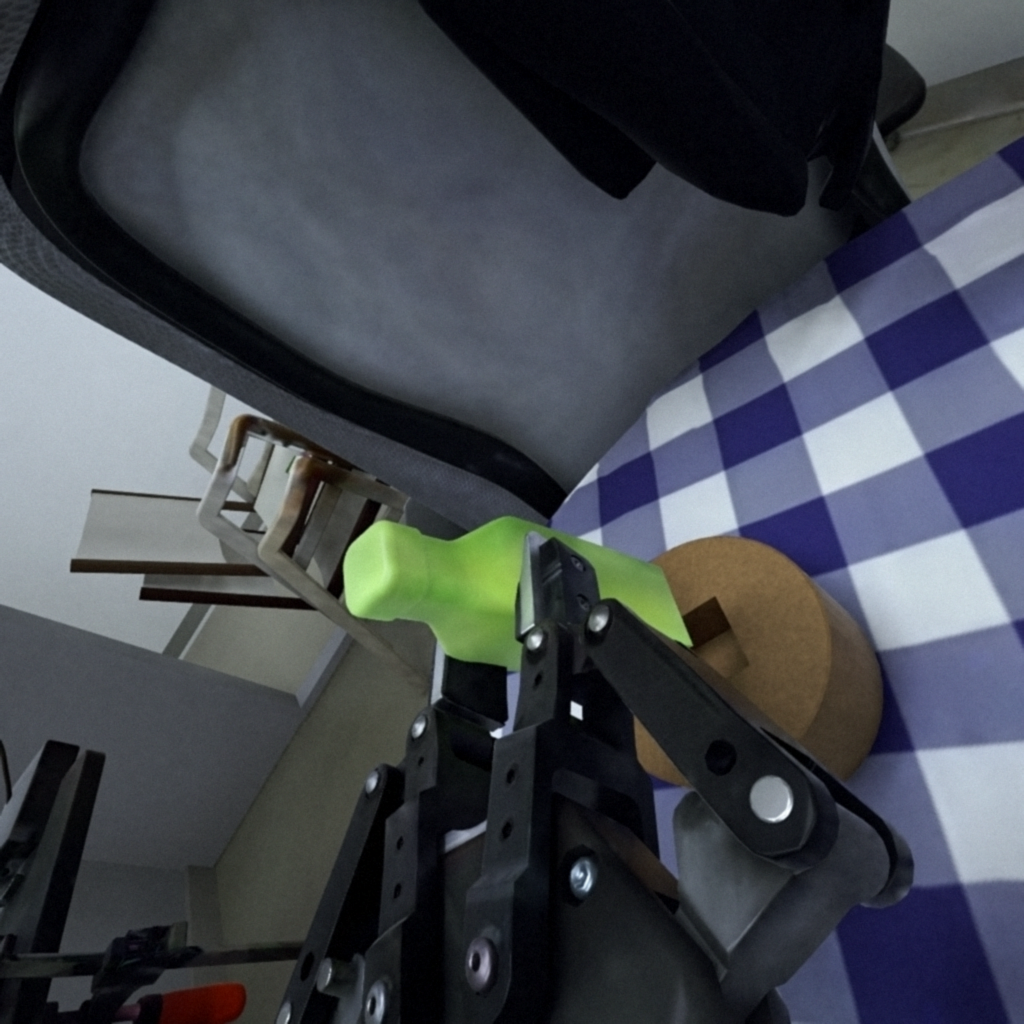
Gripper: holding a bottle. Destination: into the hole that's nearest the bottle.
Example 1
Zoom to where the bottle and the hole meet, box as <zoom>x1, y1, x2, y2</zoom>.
<zoom>410, 430, 830, 850</zoom>
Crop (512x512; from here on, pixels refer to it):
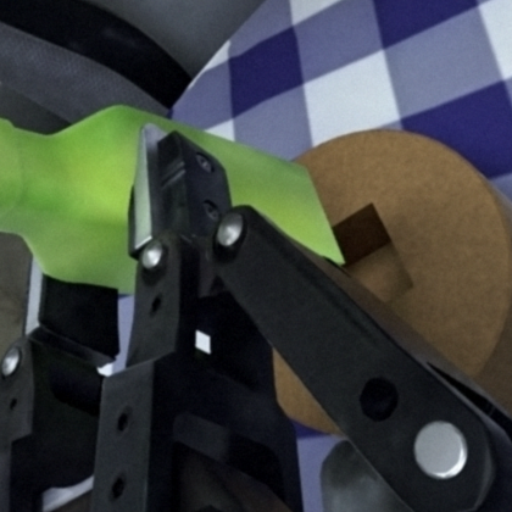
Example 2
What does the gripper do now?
Swing the bottle's back end 11° up in the image and 8° away from the camera, pivoting on its leading end. Twist it 7° counterclockwise, as seen from its back end. Move the bottle 1.8 mm up in the image and 0.9 mm away from the camera. Then slide it straight in.
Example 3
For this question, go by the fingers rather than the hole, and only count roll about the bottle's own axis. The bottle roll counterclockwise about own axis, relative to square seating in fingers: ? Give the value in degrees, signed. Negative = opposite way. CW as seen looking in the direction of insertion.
-6
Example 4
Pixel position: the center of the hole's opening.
(348, 268)
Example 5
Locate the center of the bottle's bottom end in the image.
(285, 237)
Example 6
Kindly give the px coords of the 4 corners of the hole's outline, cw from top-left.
(291, 252), (372, 201), (414, 286), (323, 337)
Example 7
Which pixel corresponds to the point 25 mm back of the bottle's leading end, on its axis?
(236, 227)
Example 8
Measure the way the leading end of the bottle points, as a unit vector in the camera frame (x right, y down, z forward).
[0.70, 0.24, 0.67]
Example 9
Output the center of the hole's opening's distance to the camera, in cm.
25.6 cm
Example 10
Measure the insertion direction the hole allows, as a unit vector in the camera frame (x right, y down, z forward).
[0.70, 0.45, 0.56]
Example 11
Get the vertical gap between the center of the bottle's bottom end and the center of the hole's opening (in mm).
36.0
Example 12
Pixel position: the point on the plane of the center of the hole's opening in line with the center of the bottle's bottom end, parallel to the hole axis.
(347, 274)
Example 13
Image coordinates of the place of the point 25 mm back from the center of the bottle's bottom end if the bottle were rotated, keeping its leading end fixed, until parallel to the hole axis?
(235, 207)
